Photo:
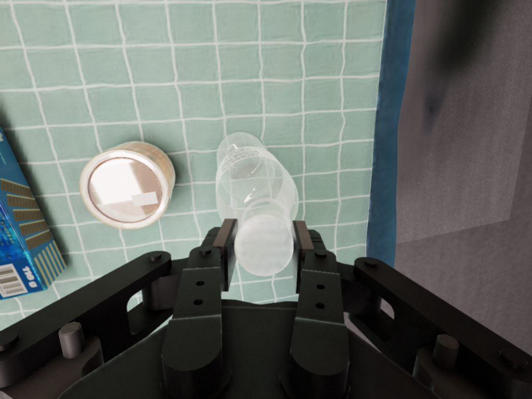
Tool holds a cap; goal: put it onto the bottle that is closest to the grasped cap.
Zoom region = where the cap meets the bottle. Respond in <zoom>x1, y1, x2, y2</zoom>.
<zoom>180, 150, 310, 280</zoom>
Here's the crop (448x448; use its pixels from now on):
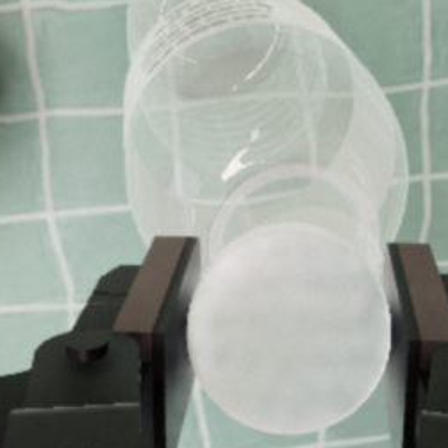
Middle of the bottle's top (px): [307, 280]
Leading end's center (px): [289, 317]
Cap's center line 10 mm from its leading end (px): [289, 329]
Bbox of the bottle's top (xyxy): [229, 206, 384, 349]
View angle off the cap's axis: 10°
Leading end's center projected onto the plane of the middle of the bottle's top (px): [282, 294]
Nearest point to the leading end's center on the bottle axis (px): [316, 302]

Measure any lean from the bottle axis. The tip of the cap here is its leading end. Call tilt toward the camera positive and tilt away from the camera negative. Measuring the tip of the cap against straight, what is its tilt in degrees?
-20°

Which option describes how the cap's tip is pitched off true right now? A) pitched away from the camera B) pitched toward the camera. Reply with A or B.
A

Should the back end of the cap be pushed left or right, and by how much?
Right, 3°

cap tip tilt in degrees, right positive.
3

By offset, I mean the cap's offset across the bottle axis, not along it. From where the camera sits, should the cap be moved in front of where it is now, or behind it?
in front

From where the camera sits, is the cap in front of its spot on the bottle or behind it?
behind
